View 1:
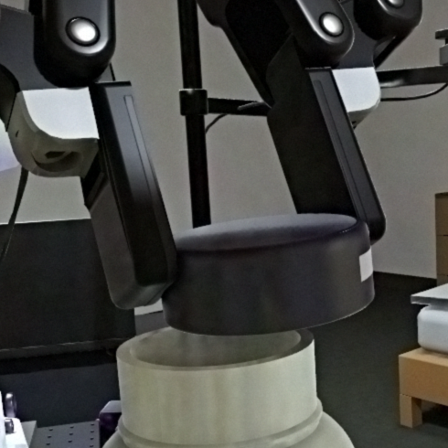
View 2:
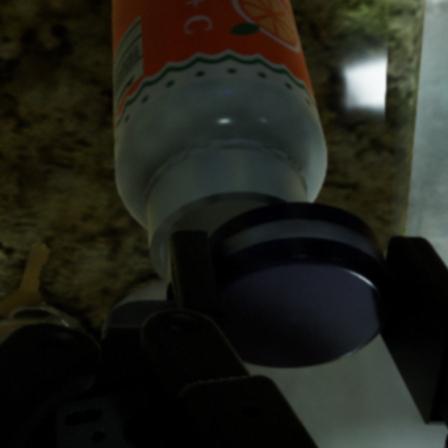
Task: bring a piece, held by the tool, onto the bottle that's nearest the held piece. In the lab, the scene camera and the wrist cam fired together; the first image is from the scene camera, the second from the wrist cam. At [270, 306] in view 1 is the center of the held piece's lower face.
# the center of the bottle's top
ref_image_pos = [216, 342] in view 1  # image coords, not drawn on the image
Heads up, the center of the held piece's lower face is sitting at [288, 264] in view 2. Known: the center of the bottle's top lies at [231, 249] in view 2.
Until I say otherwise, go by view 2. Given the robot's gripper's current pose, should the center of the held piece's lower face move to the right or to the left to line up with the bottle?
Left
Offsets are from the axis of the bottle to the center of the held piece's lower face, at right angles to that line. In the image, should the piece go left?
Yes
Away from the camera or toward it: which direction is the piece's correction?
Toward the camera.
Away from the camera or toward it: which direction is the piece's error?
Away from the camera.
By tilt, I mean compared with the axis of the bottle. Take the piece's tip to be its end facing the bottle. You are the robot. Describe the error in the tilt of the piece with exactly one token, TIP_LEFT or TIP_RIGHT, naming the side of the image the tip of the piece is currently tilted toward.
TIP_RIGHT
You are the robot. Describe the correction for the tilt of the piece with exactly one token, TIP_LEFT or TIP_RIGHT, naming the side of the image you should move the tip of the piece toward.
TIP_LEFT
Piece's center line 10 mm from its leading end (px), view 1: [264, 254]
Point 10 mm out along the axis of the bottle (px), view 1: [212, 288]
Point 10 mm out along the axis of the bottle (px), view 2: [236, 285]
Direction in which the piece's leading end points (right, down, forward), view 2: [0.01, -0.77, 0.64]
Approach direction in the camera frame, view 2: [-0.05, -0.77, 0.64]
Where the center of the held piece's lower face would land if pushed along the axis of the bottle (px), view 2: [285, 247]
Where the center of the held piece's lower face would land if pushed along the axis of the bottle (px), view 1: [271, 331]
